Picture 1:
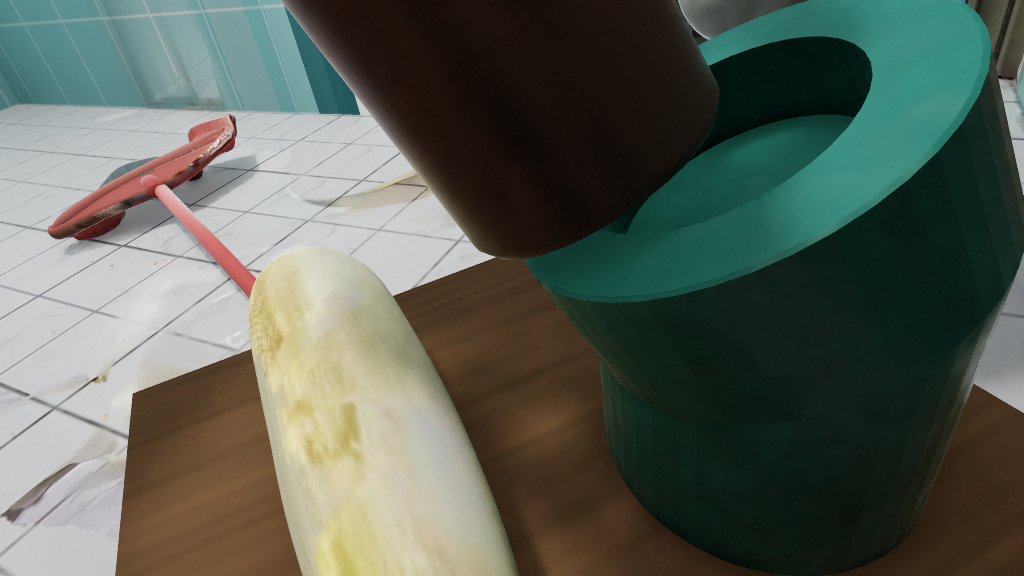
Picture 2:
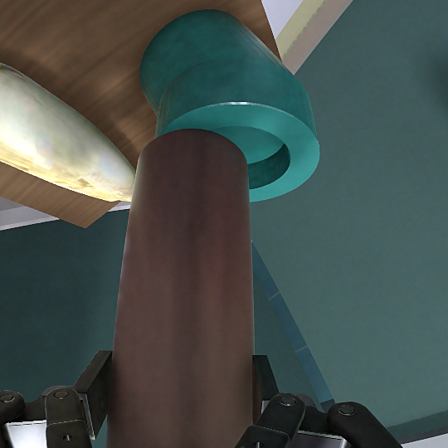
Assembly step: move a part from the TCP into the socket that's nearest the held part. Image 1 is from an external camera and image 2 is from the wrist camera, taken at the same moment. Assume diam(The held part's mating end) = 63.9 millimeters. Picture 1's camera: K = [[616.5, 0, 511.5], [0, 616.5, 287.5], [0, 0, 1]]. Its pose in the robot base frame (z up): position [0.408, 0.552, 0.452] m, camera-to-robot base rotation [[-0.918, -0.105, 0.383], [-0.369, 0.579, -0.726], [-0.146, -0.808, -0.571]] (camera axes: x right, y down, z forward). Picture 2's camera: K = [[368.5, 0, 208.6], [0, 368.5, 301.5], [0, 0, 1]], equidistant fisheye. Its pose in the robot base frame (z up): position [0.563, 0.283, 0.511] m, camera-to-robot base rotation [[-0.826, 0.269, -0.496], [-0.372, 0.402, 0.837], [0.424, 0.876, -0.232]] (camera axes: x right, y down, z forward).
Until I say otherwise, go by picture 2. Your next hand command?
Swing the part's tail end 6 degrees away from the camera, pivoting on its leading end. Shift the part 25.8 mm right and 2.3 mm away from the camera. Then slide it straight in.
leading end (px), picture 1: (592, 173)
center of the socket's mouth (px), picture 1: (707, 130)
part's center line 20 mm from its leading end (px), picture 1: (545, 99)
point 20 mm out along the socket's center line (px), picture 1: (667, 52)
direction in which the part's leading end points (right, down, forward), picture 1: [0.57, 0.72, 0.39]
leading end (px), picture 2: (192, 165)
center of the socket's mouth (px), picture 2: (236, 161)
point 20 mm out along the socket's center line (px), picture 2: (237, 189)
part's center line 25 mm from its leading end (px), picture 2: (190, 199)
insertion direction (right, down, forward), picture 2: [0.01, -0.96, 0.27]
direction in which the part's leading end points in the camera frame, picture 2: [0.02, -0.93, 0.36]
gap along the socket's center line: 4.9 mm
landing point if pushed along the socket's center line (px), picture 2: (193, 159)
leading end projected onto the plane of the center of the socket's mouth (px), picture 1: (603, 188)
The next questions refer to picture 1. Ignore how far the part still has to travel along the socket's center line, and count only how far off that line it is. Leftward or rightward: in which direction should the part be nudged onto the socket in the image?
Rightward
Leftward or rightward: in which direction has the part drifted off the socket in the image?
Leftward
